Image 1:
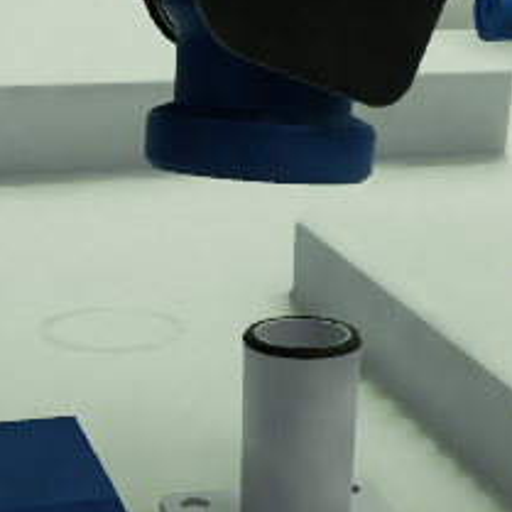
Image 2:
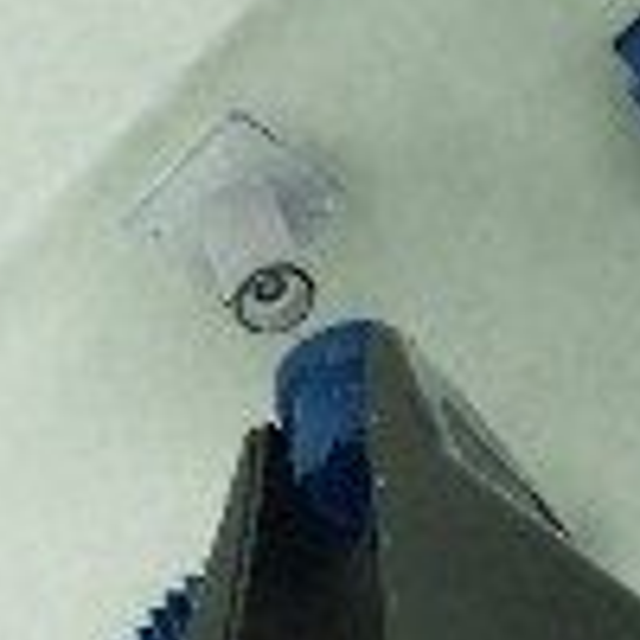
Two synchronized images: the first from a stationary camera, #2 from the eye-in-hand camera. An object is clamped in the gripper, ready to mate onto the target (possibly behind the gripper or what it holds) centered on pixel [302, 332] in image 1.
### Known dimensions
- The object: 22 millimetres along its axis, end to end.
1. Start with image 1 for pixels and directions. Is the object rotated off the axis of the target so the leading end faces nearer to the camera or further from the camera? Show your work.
If it were straight, the object would be seen about 79° from end-on
It's seen about 86° from end-on
Its tail end leans 86 - 79 = 7° further from the camera, so its leading end points nearer to the camera
Answer: nearer

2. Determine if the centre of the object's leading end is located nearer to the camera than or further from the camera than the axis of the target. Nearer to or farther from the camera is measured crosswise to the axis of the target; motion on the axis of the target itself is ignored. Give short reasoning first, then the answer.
Image 1: leading end at (257, 173), target at (302, 332)
Image 2: leading end at (349, 378), target at (275, 302)
Let g be the gap along the axis, d the offset away from image 1's camera, and s the offset to the right in image 1
s ≈ -3.3 mm
In image 1 it looks 9.8 mm out along the axis: 0.96 g + 0.29 d = 9.8
In image 2 it looks 3.3 mm across the axis (right is positive): -0.99 d - 0.12 s = 3.3
Solving: g = 11.1 mm, d = -2.9 mm
Answer: nearer

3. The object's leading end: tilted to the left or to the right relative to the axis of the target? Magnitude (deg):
3 deg left

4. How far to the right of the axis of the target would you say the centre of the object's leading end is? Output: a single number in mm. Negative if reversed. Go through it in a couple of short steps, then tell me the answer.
Leading end at (257, 173), target at (302, 332)
Gap along the axis ≈ 11.2 mm
Pushed straight on, it lands at (254, 344)
Its miss has a component of 48.2 px to the left
Scale that way ≈ 14.45 px/mm
Offset = 48.2 / 14.45 = 3.3 mm
Answer: -3.3

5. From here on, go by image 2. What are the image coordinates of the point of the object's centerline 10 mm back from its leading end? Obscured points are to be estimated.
(367, 448)

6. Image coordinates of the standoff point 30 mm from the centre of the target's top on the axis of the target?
(368, 504)

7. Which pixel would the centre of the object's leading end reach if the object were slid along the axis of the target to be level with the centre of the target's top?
(316, 309)
